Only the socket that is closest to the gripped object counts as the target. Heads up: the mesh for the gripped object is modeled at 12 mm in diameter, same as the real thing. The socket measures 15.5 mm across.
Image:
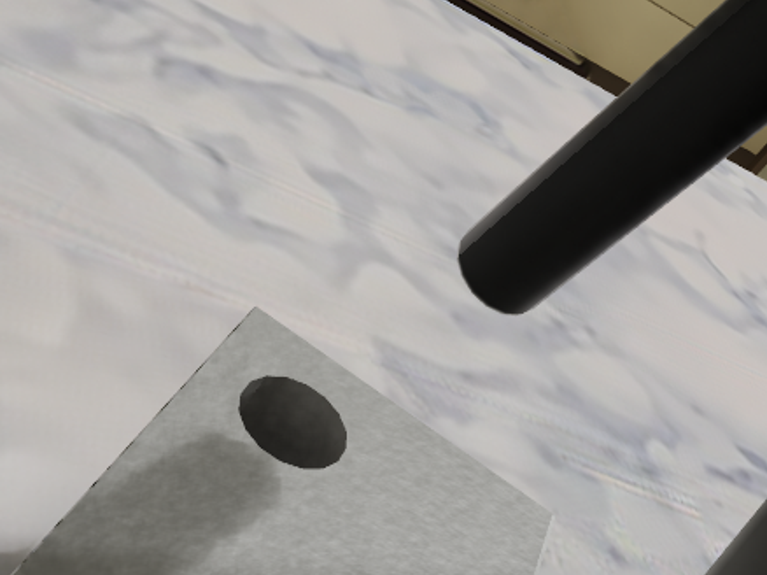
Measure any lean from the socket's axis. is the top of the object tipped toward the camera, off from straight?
yes

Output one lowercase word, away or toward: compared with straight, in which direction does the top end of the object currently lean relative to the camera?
toward

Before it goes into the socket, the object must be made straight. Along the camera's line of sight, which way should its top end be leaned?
Away from the camera

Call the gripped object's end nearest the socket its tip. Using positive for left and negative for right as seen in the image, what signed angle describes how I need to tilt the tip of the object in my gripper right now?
-9.1°

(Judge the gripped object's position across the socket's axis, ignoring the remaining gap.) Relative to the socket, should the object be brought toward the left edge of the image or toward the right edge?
It should be brought toward the left edge.

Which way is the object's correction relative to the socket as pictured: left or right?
Left
